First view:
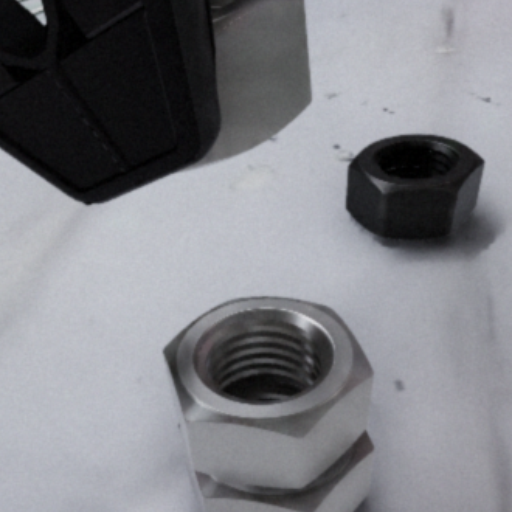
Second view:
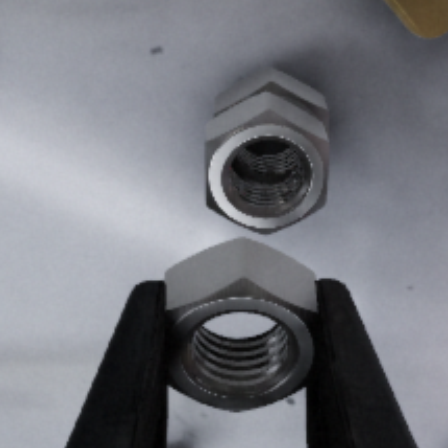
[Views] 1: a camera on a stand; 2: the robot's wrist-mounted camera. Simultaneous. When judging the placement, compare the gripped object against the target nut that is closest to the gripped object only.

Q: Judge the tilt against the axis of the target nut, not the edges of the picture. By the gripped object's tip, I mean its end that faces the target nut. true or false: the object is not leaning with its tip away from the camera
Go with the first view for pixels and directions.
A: true
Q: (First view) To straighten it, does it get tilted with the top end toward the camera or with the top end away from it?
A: Top toward
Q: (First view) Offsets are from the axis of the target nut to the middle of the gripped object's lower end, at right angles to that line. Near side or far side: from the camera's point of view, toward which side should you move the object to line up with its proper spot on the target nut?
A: Near side
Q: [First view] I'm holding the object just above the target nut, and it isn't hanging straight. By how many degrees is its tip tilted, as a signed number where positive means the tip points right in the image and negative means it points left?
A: 5°
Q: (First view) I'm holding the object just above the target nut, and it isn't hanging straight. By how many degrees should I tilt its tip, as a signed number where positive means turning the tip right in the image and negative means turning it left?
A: -5°
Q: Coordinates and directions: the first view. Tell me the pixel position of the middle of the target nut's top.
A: (263, 351)
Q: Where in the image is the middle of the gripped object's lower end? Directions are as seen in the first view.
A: (187, 125)
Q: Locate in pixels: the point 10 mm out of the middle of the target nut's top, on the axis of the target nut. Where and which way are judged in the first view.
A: (261, 286)
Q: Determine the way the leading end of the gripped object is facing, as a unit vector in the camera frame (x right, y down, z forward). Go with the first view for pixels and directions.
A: [0.23, 0.74, 0.64]
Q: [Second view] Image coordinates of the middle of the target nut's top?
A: (266, 177)
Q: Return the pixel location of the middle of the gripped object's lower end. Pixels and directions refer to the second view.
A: (239, 299)
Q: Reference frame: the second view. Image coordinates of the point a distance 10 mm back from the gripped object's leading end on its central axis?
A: (239, 345)
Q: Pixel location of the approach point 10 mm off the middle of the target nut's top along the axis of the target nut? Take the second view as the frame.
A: (269, 202)
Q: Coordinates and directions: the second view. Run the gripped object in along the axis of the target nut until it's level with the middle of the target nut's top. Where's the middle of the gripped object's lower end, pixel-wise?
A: (236, 217)
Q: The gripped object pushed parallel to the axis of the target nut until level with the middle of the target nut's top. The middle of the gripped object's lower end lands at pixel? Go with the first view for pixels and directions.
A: (209, 316)
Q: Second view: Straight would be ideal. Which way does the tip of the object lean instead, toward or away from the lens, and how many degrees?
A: Toward the lens, 6°
